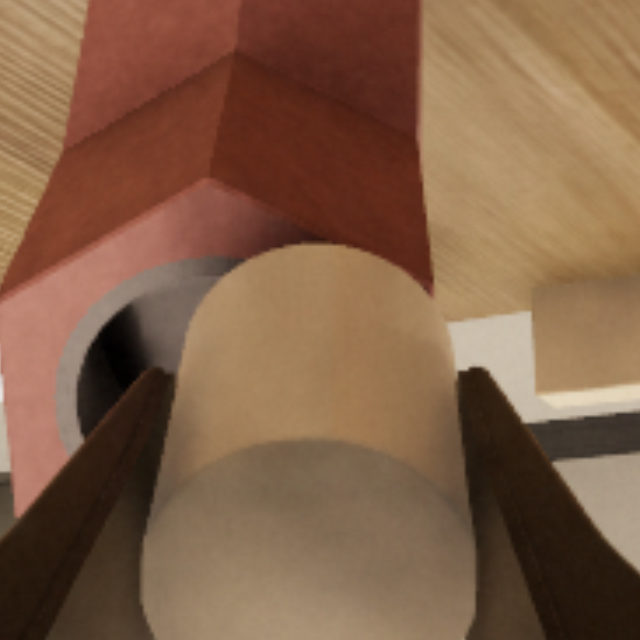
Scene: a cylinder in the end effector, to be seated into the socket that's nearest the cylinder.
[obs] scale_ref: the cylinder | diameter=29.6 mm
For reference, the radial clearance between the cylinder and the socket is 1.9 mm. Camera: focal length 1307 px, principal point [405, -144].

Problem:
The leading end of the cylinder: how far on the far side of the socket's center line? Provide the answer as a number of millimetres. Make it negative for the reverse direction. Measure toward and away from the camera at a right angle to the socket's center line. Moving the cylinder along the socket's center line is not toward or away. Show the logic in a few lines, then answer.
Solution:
Leading end at [319, 363], socket at [221, 405]
Gap along the axis ≈ 7.2 mm
Pushed straight in, it lands at [321, 324]
Its miss has a component of 87.8 px towards the camera
Scale that way ≈ 7.74 px/mm
Offset = 87.8 / 7.74 = 11.3 mm
Answer: -11.3

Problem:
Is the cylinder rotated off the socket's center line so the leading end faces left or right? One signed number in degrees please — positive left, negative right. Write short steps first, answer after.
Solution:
Leading end at [319, 363]
30 mm back along its center line: [308, 582]
If it were straight, that would be at [312, 580]
The difference has a component of 3.0 px left
At about 11.73 px/mm, that's 3.0 / 11.73 = 0.3 mm
Its back end leans asin(0.3 / 30) = 1° that way, so its leading end points right
Answer: -1

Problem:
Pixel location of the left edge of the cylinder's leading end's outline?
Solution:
[181, 353]

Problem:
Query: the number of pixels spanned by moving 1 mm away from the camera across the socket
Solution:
7.6

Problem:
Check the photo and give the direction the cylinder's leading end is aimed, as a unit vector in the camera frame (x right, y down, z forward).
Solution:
[-0.03, -0.25, 0.97]

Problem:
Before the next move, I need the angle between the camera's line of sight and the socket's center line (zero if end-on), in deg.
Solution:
37

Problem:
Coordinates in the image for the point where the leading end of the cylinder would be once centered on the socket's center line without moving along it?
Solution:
[214, 448]
